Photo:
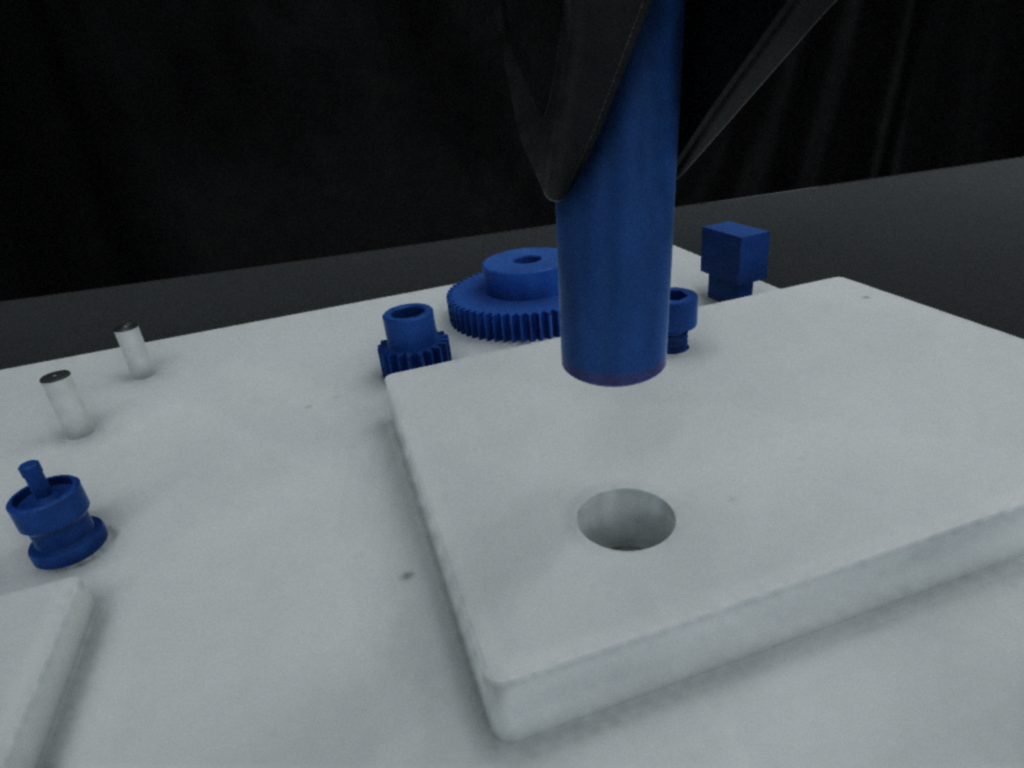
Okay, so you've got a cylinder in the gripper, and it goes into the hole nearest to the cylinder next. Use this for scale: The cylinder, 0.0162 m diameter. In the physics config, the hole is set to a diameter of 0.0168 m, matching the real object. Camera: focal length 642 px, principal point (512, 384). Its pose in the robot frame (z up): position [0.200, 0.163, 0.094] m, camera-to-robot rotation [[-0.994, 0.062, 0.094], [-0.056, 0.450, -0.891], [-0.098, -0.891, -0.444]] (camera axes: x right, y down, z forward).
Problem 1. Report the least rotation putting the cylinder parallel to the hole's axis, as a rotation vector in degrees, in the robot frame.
[4, 1, 0]
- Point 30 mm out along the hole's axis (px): (621, 360)
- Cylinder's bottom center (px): (613, 362)
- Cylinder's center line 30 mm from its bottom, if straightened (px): (607, 162)

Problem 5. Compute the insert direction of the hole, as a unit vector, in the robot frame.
[0.00, 0.00, -1.00]
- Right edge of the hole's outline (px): (675, 517)
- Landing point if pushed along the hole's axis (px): (618, 510)
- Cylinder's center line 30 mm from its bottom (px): (614, 164)
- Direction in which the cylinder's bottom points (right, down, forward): [0.08, 0.86, 0.51]
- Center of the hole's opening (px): (625, 517)

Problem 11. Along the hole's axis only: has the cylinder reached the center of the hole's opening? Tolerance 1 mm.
No

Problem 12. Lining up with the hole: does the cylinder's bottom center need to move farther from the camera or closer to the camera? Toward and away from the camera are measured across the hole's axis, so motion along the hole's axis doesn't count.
Closer

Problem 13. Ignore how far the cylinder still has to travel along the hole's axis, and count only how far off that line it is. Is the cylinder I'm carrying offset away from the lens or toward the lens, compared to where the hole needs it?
It's offset away from the lens.
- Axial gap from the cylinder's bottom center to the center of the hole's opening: 29.0 mm

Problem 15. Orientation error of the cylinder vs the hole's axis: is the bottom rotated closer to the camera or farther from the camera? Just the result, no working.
Farther

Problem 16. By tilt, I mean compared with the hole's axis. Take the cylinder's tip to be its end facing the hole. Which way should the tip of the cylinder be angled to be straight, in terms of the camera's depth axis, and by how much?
Toward the camera, 3.7°

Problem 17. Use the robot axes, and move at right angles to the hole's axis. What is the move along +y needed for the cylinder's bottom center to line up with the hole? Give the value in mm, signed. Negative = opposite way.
+1.8

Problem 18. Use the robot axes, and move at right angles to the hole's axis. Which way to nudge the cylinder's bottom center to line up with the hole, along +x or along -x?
-x
